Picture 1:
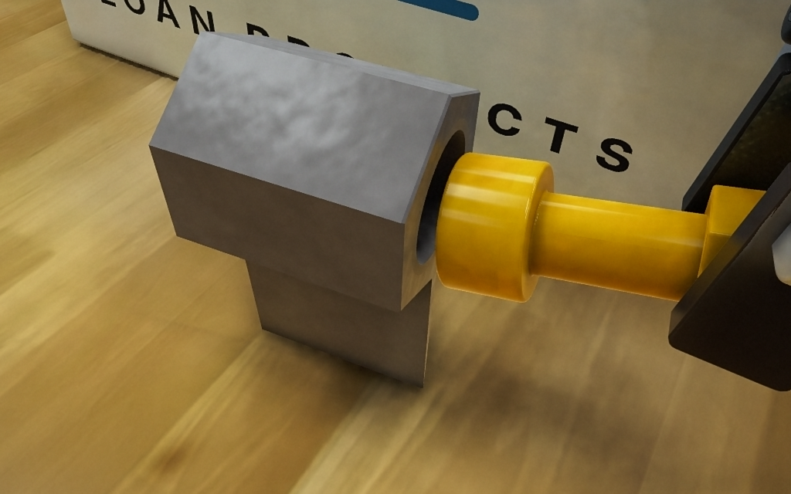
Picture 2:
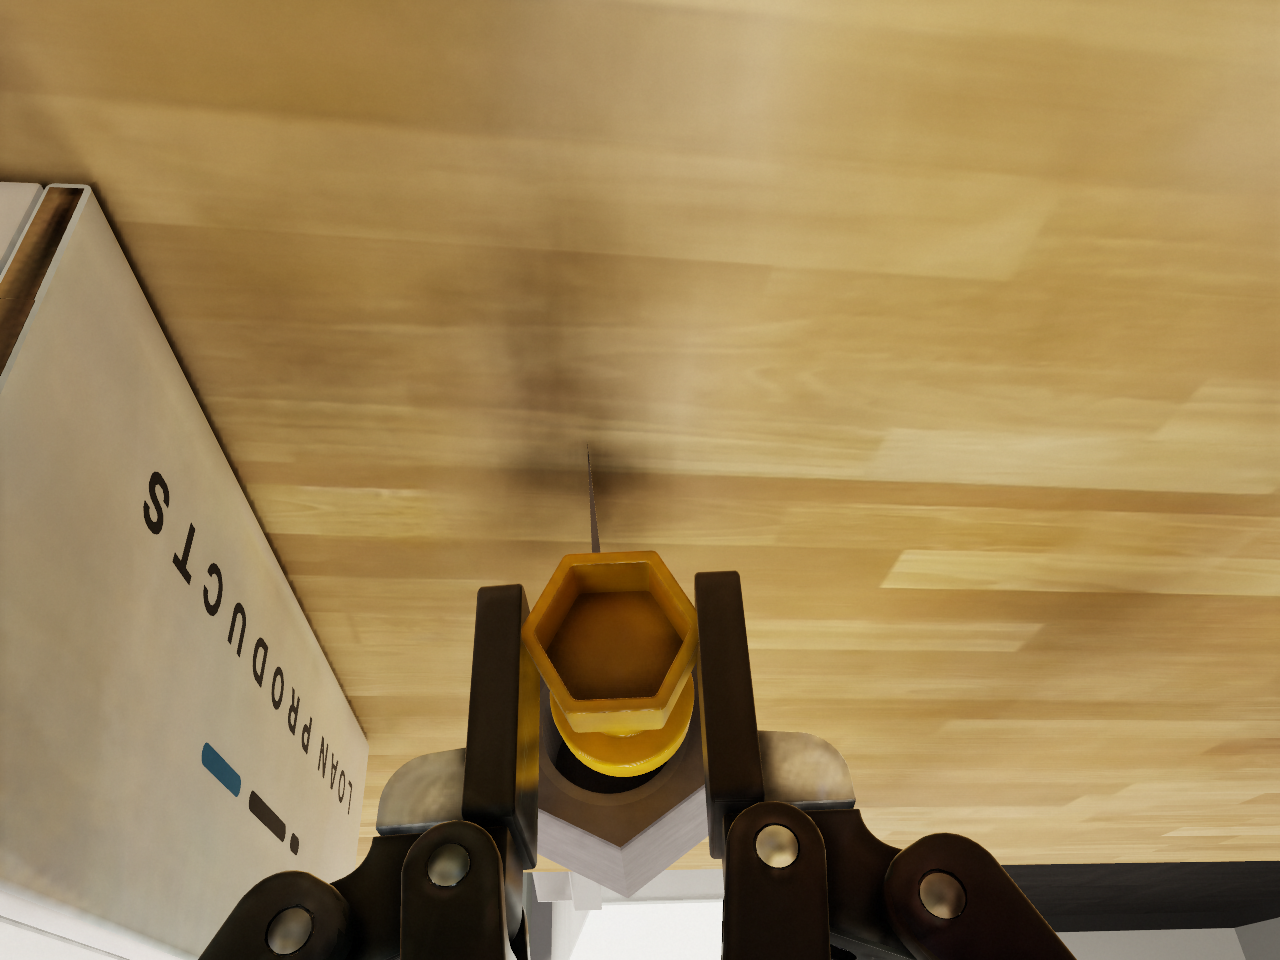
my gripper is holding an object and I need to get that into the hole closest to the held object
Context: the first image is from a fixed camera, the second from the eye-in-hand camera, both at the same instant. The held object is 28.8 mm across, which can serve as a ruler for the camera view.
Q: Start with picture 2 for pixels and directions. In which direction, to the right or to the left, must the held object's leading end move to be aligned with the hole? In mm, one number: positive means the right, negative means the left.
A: -3.4
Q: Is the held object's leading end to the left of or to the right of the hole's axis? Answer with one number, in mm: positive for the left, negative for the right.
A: -3.4
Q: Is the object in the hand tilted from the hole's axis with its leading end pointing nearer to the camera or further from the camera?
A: Further
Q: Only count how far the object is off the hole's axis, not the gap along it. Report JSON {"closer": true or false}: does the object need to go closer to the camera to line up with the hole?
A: {"closer": true}
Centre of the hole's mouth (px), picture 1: (441, 198)
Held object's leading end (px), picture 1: (457, 220)
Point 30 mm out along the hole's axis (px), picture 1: (580, 239)
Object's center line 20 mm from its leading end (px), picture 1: (552, 235)
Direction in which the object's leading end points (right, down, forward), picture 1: [-0.92, -0.17, 0.36]
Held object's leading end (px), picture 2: (624, 707)
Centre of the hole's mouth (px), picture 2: (610, 724)
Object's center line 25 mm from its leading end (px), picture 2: (620, 683)
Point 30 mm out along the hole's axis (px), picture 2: (603, 671)
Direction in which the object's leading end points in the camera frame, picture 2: [0.01, 0.41, 0.91]
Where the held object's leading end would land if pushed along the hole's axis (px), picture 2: (624, 715)
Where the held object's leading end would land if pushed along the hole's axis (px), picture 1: (436, 213)
